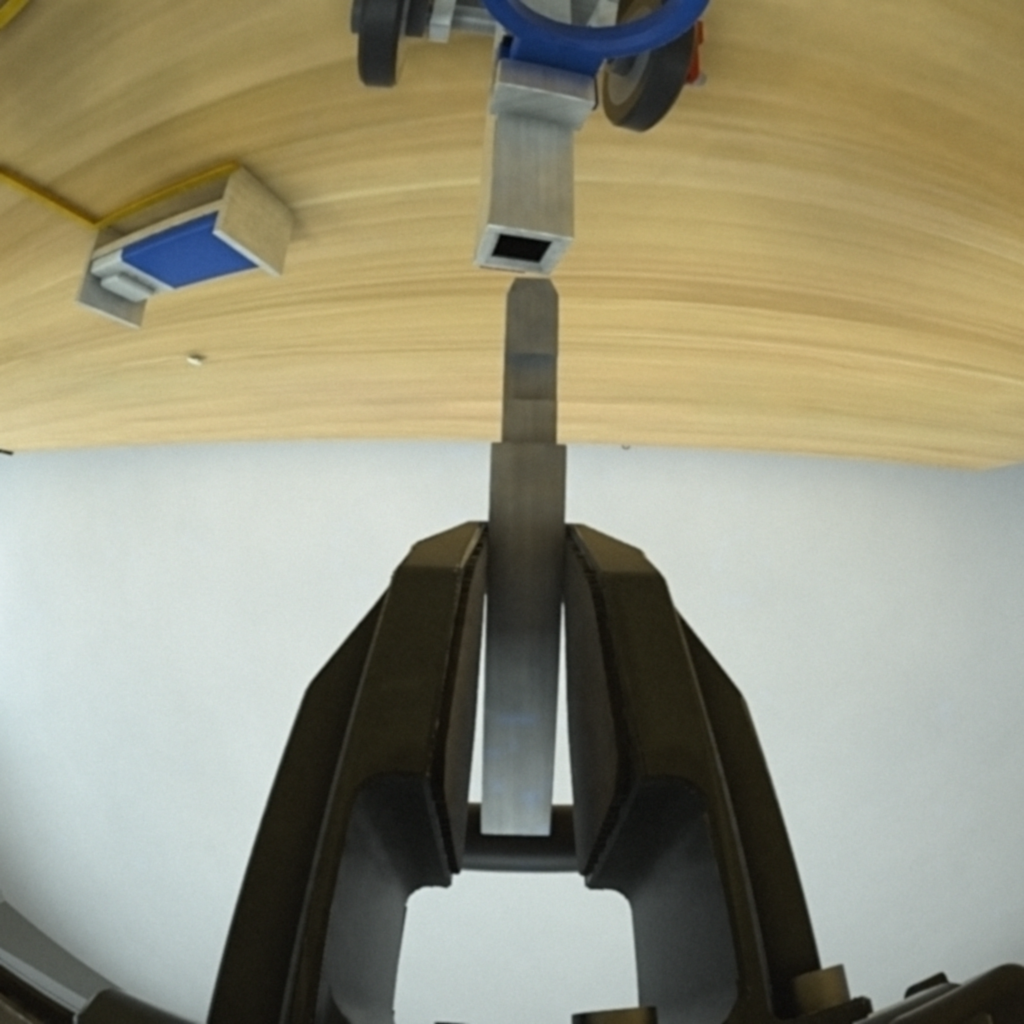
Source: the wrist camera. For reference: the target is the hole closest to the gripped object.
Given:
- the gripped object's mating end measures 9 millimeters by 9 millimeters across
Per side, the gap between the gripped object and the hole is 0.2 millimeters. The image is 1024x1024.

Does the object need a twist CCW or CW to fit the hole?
It needs a 13° twist CW.
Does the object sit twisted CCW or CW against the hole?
It sits twisted 13° CCW.
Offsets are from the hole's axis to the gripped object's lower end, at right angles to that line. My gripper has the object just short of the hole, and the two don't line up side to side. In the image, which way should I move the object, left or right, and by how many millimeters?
Left, 2 mm
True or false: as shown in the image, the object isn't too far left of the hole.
True
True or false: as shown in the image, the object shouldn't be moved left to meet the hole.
False
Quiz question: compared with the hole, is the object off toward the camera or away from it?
Away from it
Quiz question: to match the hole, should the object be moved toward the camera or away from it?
Toward it
